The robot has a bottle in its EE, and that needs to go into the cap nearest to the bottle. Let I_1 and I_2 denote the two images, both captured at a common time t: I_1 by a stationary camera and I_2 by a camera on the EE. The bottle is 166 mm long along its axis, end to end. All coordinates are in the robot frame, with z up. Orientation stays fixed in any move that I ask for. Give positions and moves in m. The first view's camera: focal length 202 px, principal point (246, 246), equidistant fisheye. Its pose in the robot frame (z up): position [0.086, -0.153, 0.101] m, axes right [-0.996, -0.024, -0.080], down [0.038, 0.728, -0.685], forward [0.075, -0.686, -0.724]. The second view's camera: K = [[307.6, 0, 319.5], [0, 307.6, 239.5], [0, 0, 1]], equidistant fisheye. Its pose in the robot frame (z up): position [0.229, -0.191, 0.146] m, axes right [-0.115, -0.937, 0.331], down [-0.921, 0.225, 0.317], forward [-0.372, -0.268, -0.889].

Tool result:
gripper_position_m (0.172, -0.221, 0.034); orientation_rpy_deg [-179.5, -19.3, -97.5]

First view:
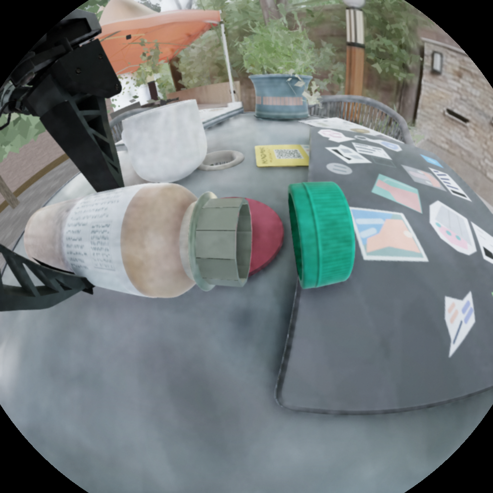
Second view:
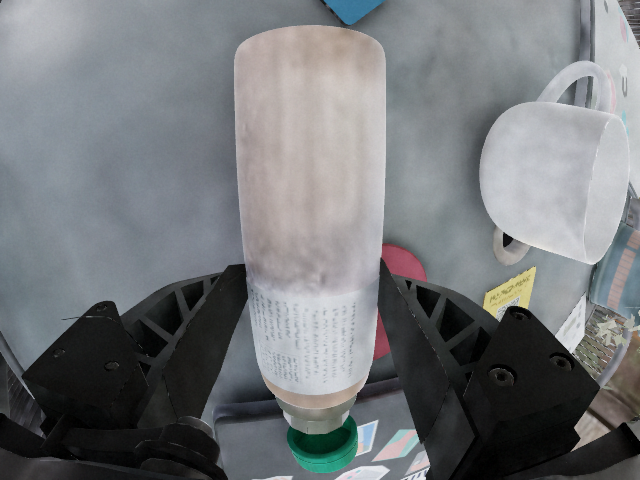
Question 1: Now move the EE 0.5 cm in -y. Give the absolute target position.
(0.172, -0.226, 0.034)
